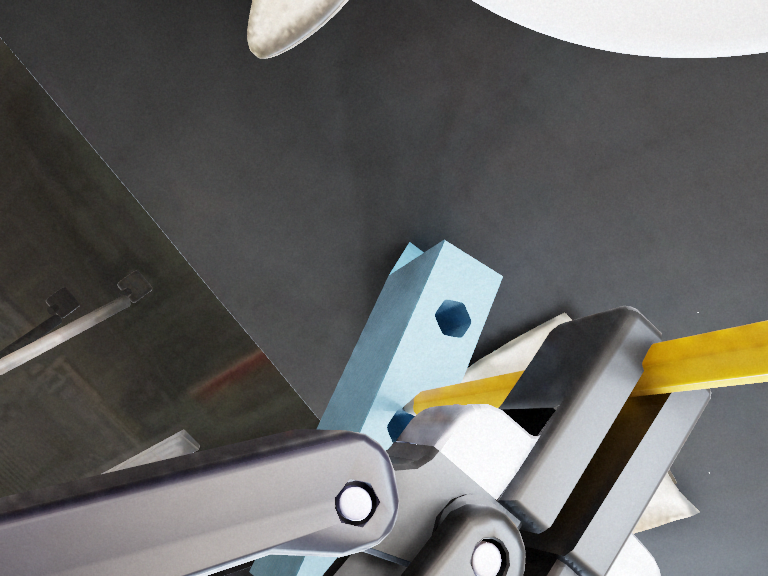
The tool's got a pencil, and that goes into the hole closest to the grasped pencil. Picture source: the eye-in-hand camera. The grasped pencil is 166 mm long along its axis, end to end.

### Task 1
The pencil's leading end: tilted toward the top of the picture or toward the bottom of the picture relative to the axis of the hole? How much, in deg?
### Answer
0 deg

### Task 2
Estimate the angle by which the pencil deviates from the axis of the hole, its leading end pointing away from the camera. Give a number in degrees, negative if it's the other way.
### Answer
-1

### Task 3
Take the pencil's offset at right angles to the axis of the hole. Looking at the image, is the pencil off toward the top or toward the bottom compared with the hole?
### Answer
It's off toward the top of the image.
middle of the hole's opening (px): (407, 429)
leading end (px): (403, 408)
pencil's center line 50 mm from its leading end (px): (500, 393)
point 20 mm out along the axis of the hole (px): (439, 426)
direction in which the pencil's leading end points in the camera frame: [-0.39, 0.23, 0.89]

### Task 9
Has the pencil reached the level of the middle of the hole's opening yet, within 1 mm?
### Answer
yes
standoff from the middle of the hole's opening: 0.6 mm
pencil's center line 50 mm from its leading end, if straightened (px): (497, 393)
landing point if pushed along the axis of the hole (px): (402, 409)
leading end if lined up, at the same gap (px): (408, 429)
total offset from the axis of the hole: 5.8 mm
